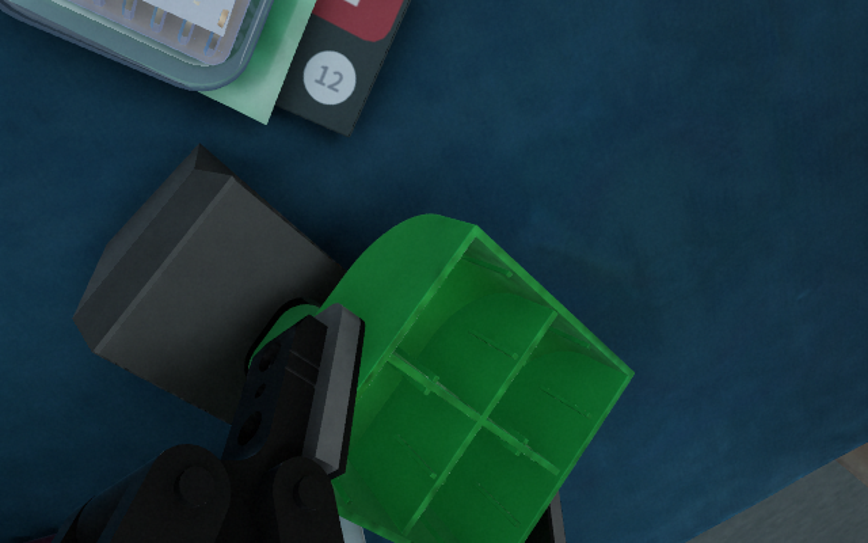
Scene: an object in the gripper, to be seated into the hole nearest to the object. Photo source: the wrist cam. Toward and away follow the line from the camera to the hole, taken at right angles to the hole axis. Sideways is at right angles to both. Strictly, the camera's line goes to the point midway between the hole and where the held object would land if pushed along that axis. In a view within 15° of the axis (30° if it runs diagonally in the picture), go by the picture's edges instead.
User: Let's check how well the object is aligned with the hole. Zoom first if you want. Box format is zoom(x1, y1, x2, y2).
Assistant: zoom(190, 113, 620, 543)
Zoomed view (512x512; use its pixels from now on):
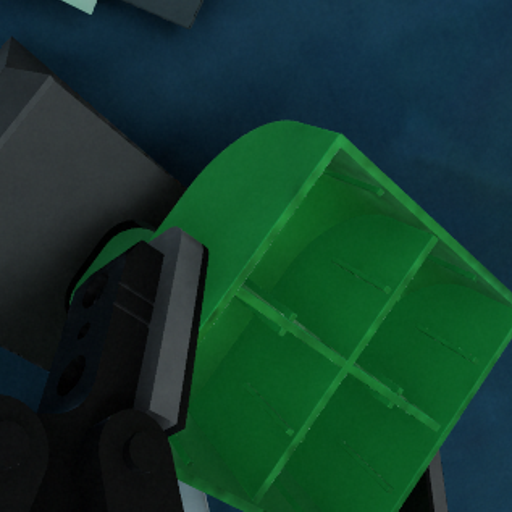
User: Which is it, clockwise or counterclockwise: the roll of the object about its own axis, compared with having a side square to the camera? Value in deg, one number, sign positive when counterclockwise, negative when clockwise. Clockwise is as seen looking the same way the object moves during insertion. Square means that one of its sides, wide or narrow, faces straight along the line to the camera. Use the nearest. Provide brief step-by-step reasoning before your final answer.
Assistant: Across its leading end, its midline runs from (153, 369) to (220, 277)
Square to the camera, that would run from (144, 363) to (227, 284)
So it's rolled about 13° counterclockwise
Answer: +13
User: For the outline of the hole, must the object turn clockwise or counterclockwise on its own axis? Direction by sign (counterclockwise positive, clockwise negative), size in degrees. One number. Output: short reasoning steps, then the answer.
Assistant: Across its leading end, its midline runs from (153, 369) to (220, 277)
Matched to the hole, that would run from (151, 368) to (221, 277)
So it's rolled about 2° counterclockwise
Answer: -2
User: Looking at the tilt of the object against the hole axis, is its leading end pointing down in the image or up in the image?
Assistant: up
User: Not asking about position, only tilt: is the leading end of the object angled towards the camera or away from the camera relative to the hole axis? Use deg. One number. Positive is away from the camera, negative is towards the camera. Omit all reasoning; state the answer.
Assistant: +7
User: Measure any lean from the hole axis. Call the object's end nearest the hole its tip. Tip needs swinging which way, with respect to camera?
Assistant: Toward the camera.
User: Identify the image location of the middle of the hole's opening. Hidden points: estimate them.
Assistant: (176, 316)
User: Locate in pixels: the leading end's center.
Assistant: (186, 322)
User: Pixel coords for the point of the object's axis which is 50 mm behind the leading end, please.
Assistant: (276, 419)
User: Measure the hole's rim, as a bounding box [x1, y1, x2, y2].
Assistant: [64, 219, 268, 401]
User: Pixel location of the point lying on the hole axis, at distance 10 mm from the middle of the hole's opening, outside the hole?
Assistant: (196, 329)
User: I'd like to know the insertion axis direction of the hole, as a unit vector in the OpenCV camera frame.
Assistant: [-0.60, -0.18, 0.78]
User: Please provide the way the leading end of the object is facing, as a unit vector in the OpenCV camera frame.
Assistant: [-0.46, -0.21, 0.86]
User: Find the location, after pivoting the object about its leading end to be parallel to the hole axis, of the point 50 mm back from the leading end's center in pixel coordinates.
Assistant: (312, 406)
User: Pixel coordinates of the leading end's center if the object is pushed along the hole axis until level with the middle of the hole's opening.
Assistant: (176, 316)
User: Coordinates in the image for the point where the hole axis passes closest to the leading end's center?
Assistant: (186, 323)
